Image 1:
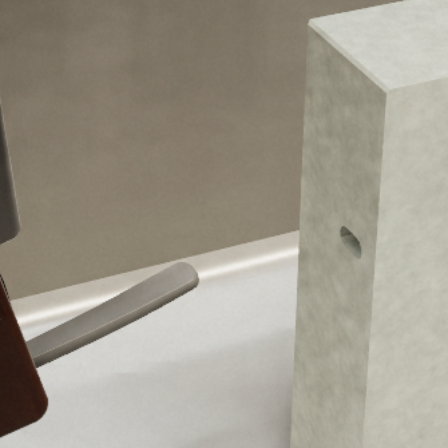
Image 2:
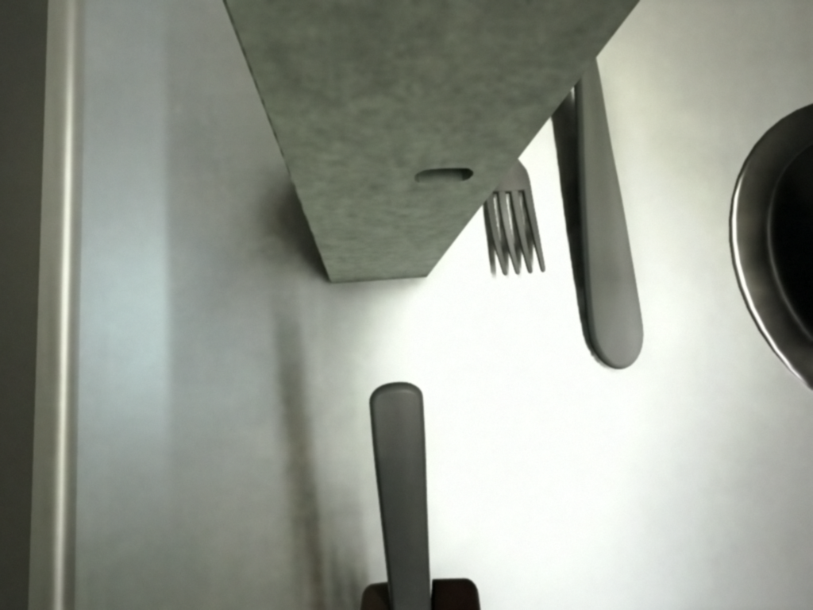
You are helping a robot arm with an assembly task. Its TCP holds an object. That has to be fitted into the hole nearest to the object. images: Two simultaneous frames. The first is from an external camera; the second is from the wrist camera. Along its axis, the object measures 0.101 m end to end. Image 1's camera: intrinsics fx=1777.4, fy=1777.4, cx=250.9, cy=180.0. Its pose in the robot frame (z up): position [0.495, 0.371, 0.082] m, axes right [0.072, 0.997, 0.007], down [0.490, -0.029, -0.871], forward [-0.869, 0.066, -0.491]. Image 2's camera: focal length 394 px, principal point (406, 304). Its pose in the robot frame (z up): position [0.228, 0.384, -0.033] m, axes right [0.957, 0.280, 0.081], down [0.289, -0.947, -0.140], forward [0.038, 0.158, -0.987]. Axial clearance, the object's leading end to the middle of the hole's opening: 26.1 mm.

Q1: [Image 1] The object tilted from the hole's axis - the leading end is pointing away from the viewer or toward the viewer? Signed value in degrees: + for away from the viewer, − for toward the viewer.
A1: -11
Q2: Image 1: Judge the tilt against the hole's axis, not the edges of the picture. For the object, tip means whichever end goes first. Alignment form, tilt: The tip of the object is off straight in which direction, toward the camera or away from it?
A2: The tip is off straight by 11° toward the camera.
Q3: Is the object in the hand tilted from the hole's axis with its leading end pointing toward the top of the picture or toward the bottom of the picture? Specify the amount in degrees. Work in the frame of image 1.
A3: up, 14°
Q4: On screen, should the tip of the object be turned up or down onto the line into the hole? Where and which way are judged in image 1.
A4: down
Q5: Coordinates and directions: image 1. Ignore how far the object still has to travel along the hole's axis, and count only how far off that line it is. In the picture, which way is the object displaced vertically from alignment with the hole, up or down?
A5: Up
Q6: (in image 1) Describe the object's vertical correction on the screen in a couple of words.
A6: Move it down
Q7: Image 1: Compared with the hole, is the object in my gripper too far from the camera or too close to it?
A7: It's too far from the camera.
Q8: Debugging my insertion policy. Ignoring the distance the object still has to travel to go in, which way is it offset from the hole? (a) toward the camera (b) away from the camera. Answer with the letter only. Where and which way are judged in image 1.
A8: b
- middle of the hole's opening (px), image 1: (350, 242)
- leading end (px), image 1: (195, 270)
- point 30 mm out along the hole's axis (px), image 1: (195, 281)
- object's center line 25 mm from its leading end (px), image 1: (69, 338)
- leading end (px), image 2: (395, 383)
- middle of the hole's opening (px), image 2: (443, 175)
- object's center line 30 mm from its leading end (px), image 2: (408, 583)
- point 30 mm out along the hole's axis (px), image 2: (470, 410)
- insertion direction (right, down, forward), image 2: [-0.09, -0.99, 0.13]
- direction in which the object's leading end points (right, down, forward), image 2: [-0.06, -0.98, -0.17]
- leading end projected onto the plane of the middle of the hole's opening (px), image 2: (378, 191)
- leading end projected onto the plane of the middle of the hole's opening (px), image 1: (327, 237)
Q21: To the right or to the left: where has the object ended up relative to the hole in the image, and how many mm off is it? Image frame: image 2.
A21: To the left, 9.0 mm
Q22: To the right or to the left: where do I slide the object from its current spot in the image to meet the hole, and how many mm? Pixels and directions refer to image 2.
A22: To the right, 9.0 mm
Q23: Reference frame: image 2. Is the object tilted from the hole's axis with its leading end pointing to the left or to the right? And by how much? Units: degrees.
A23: right, 3°
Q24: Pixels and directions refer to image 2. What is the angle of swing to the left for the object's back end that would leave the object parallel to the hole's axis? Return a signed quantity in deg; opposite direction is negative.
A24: -3
